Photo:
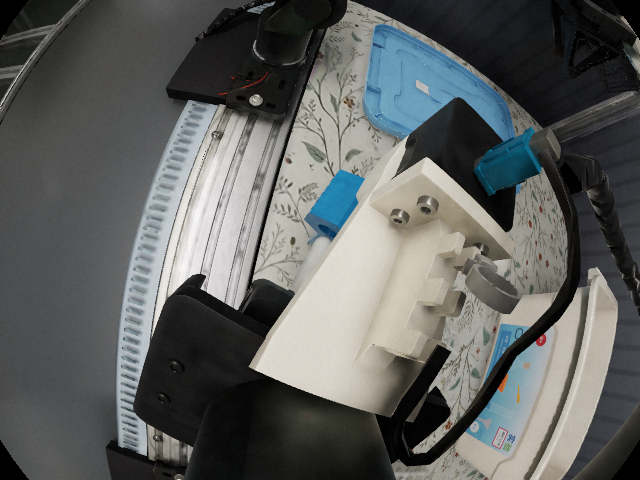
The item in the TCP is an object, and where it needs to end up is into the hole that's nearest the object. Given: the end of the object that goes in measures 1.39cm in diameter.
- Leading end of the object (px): (326, 237)
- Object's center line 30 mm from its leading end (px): (308, 273)
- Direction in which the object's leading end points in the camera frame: [0.43, -0.82, 0.36]
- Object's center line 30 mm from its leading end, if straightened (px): (304, 272)
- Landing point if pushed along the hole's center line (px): (330, 232)

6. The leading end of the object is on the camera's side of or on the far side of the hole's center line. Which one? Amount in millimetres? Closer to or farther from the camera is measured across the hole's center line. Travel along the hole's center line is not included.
Hard to tell from this view: probably between 4.0 mm to the camera's side and 7.0 mm to the far side. A closer look or another angle would help.

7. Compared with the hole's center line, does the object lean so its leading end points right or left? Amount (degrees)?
Left, 5°

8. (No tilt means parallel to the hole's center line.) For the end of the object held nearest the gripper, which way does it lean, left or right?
right
